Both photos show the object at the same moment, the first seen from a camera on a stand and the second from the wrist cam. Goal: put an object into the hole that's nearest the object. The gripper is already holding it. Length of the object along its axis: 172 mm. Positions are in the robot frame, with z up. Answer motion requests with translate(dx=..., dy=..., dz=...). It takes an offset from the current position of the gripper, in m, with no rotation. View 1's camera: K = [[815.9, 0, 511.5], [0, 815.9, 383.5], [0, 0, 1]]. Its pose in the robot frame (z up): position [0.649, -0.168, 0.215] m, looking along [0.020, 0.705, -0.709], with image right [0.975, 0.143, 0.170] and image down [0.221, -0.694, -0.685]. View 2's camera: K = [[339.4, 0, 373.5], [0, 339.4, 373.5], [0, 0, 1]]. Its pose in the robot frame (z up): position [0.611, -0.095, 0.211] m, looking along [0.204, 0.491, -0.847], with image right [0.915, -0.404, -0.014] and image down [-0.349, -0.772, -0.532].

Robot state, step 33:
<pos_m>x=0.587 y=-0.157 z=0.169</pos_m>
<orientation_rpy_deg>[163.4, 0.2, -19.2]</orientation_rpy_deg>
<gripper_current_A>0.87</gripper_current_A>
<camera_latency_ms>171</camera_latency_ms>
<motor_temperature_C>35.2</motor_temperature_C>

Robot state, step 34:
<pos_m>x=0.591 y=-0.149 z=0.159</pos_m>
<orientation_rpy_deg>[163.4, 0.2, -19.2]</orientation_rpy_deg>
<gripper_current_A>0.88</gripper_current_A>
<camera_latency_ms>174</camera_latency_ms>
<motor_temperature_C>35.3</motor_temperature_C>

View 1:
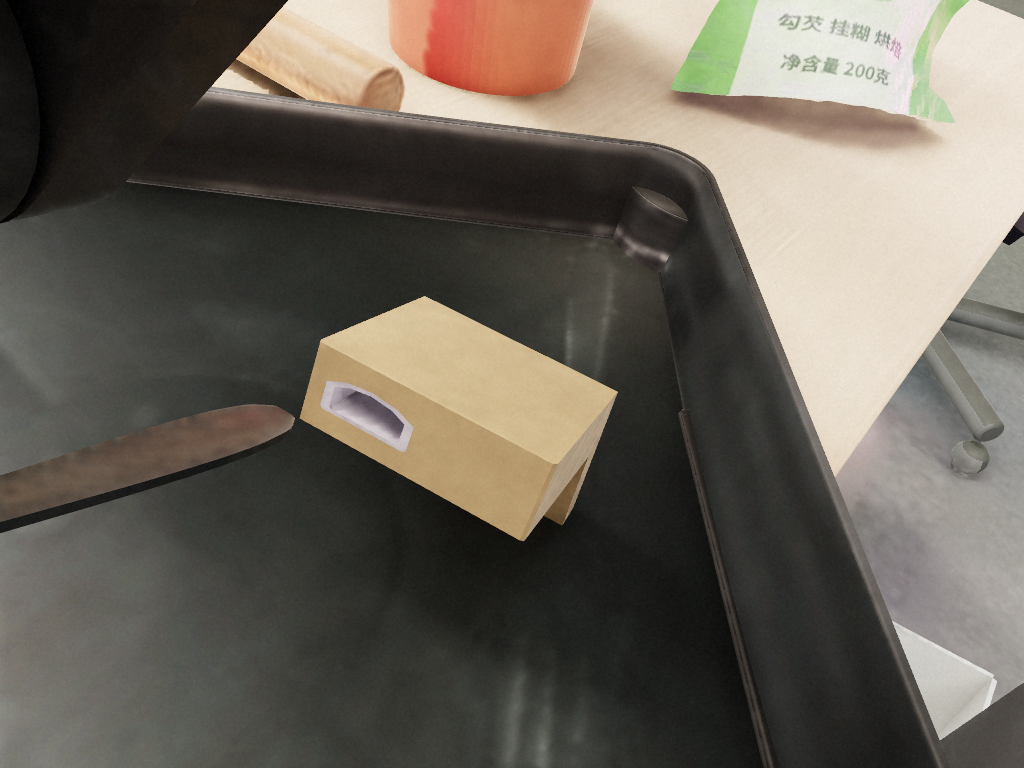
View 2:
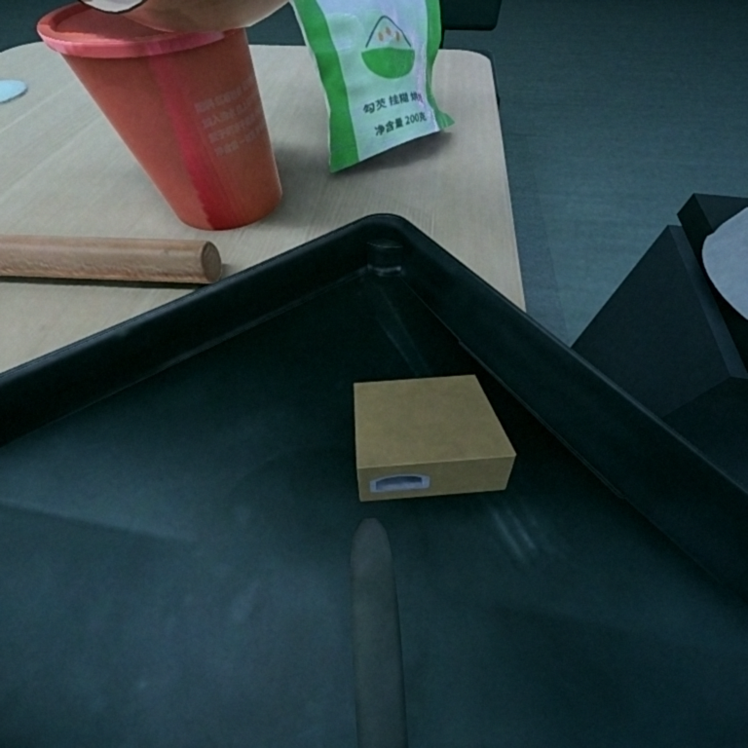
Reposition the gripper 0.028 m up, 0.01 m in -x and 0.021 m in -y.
translate(dx=-0.010, dy=-0.021, dz=0.028)

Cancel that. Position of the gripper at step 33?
x=0.587 y=-0.157 z=0.169
